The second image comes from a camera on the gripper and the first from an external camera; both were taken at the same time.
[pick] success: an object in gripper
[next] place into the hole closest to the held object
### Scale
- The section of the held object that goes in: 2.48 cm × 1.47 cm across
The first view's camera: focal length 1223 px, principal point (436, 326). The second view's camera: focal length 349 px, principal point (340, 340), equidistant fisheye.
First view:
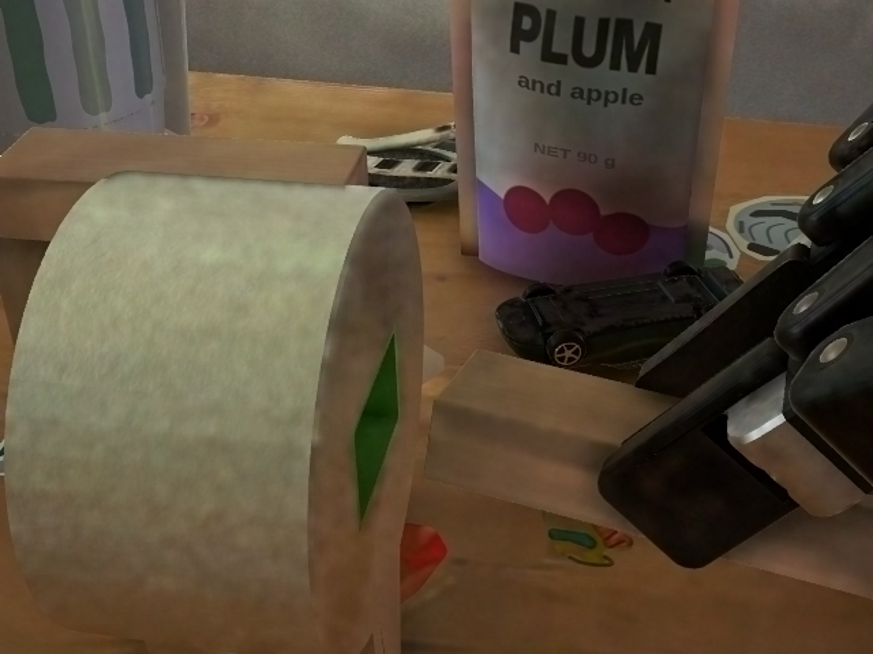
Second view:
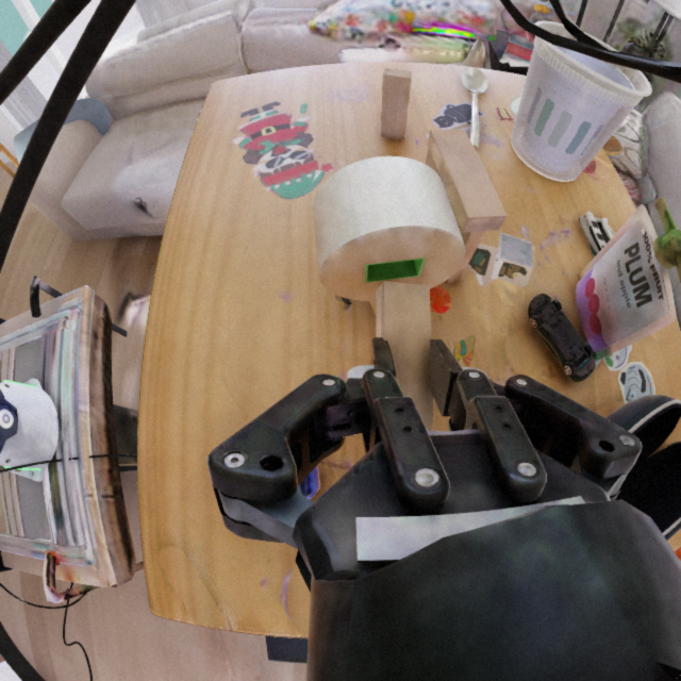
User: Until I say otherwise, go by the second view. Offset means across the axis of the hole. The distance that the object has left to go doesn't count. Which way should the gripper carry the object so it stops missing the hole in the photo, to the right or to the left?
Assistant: It should carry it to the left.
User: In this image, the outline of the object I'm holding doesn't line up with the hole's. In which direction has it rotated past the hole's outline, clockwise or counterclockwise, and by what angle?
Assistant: Clockwise, 13°.
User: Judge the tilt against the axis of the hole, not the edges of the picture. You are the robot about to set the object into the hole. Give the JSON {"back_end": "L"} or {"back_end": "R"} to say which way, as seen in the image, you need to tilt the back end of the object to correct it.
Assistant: {"back_end": "R"}
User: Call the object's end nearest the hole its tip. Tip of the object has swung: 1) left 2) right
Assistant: 2
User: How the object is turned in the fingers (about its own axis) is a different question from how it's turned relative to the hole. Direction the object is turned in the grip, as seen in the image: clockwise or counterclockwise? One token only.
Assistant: clockwise
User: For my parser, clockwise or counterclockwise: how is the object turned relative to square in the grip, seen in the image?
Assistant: clockwise
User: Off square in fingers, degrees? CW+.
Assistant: +10°
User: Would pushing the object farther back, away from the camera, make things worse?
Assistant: No
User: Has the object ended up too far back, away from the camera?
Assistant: No
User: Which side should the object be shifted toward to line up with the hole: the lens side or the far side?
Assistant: the far side
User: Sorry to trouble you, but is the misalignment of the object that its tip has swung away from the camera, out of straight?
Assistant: No
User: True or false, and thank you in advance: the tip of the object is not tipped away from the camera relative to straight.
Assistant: True
